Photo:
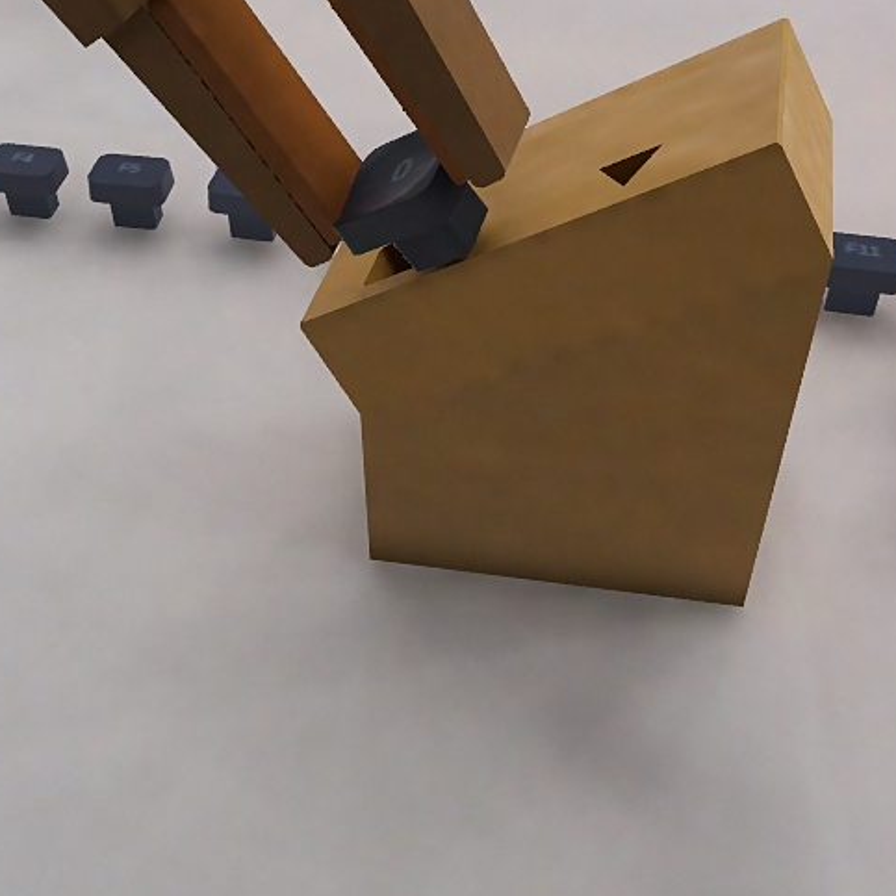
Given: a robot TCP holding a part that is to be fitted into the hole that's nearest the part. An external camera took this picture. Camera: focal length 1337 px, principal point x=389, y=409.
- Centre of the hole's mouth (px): x=402, y=255
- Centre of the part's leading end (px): x=452, y=239
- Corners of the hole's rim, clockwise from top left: x=380, y=247, x=442, y=223, x=425, y=262, x=362, y=287
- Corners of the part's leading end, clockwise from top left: x=435, y=226, x=490, y=206, x=470, y=254, x=414, y=273
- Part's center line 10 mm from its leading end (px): x=403, y=179
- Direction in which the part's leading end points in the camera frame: [0.59, 0.64, 0.49]
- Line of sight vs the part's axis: 64 deg
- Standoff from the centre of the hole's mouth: 0.0013 m
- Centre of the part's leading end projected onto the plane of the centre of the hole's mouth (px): x=457, y=248
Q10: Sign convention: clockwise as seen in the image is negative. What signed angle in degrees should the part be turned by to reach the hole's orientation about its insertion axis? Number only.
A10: 10
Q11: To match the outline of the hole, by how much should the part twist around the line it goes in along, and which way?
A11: Anticlockwise, 10°.
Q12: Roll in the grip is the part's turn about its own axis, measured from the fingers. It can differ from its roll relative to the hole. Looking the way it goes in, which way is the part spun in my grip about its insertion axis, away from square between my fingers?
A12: Clockwise
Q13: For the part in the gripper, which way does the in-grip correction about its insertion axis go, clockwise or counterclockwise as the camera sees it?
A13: counterclockwise
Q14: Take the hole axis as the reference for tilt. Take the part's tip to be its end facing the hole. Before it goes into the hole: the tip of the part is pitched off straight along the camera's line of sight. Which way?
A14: Away from the lens
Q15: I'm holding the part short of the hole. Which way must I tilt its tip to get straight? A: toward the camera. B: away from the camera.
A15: A
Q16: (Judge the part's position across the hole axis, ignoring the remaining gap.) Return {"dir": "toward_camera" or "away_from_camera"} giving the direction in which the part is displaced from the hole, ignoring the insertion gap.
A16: {"dir": "toward_camera"}
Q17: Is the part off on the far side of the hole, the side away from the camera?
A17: No
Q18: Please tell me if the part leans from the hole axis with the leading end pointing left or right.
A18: Right
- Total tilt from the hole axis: 8 deg
